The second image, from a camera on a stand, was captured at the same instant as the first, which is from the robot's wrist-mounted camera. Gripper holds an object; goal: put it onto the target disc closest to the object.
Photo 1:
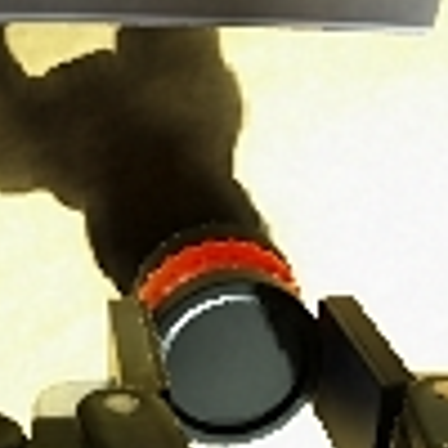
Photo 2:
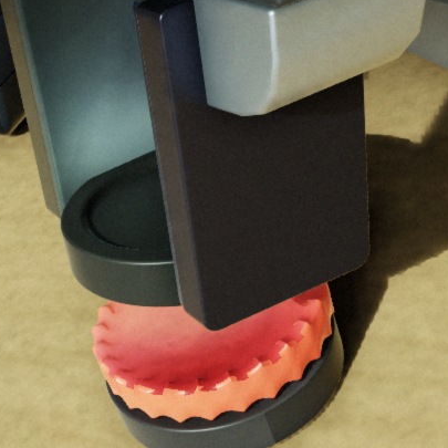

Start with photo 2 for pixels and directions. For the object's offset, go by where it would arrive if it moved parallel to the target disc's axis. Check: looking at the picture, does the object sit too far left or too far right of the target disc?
Too far right

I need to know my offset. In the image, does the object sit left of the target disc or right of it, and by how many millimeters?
Right of it, 1.7 mm

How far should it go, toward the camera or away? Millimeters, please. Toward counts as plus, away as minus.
+1.7 mm

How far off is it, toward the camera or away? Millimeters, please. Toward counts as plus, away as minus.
-1.7 mm

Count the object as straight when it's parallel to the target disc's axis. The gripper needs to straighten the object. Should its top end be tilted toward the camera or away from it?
toward

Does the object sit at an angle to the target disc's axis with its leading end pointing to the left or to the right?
Left
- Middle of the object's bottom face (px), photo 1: (227, 351)
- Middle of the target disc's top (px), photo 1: (222, 329)
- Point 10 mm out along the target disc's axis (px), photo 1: (233, 362)
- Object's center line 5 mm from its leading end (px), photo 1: (232, 364)
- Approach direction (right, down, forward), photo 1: [-0.06, -0.48, 0.88]
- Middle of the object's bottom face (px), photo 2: (190, 238)
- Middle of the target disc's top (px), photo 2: (201, 303)
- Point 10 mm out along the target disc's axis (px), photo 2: (179, 248)
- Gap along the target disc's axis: 9.4 mm
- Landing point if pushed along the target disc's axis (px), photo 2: (210, 291)
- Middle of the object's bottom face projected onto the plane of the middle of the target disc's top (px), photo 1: (218, 320)
